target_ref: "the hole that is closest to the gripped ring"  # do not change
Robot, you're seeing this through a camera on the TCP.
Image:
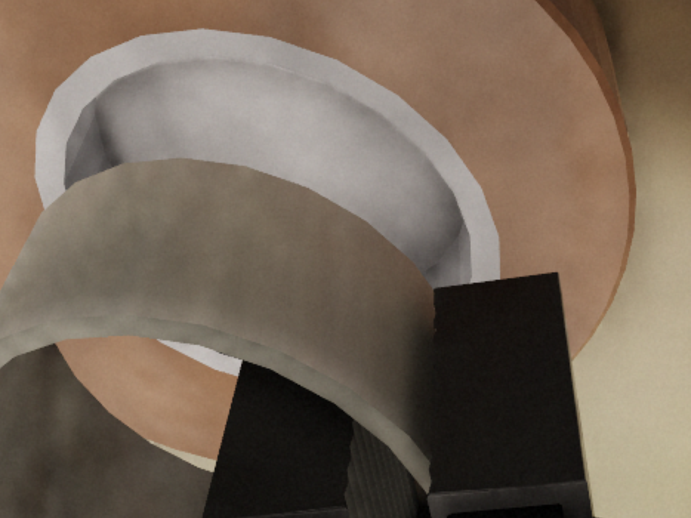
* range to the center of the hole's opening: 9.8 cm
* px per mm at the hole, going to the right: 12.3
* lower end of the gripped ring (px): [245, 344]
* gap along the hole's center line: 13.8 mm

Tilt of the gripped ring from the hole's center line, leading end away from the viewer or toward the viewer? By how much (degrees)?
away, 4.7°
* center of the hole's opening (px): [268, 230]
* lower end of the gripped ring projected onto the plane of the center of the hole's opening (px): [267, 231]
